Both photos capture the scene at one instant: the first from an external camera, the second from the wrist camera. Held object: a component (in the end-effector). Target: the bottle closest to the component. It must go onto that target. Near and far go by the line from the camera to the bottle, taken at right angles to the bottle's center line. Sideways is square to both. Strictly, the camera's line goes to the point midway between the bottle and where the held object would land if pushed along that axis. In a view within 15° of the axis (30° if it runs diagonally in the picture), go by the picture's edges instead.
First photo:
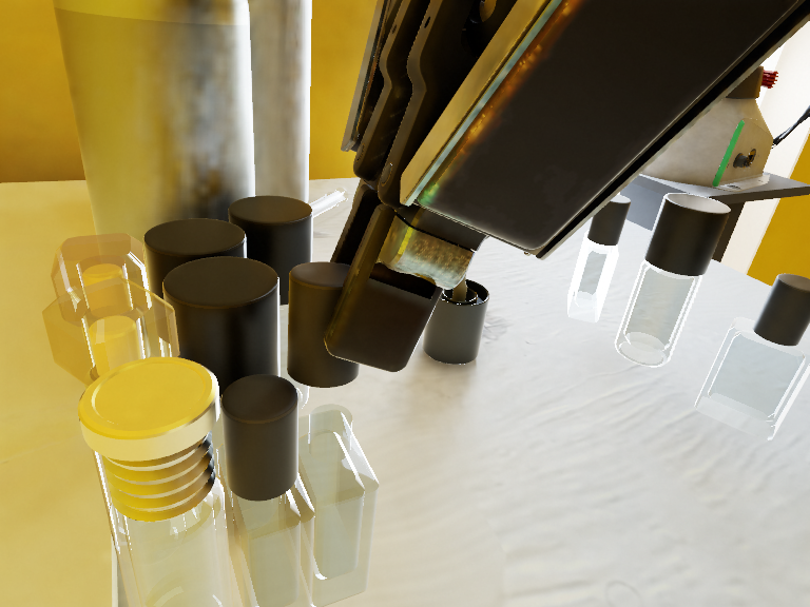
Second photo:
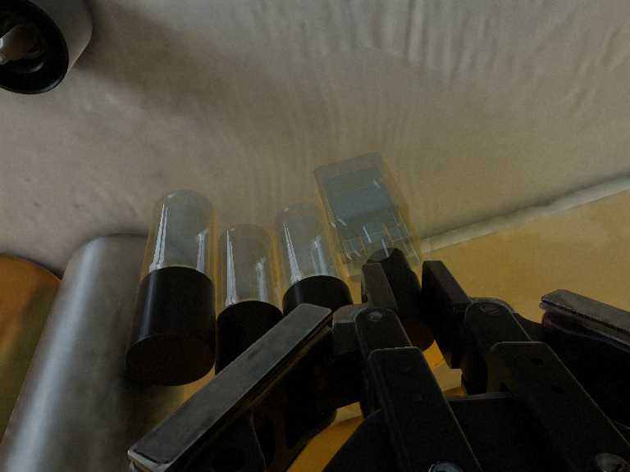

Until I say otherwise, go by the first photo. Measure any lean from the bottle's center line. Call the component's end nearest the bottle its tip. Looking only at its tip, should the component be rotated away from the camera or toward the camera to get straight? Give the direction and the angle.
Away from the camera, 7°
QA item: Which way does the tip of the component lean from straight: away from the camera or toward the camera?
The tip leans 7° toward the camera.
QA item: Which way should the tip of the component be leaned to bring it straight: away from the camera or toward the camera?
The tip should be leaned 7° away from the camera.
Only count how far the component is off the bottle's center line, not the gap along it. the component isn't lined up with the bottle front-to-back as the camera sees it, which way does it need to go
back, away from the camera
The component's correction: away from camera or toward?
Away from the camera.
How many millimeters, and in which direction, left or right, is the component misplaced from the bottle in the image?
2.6 mm, left
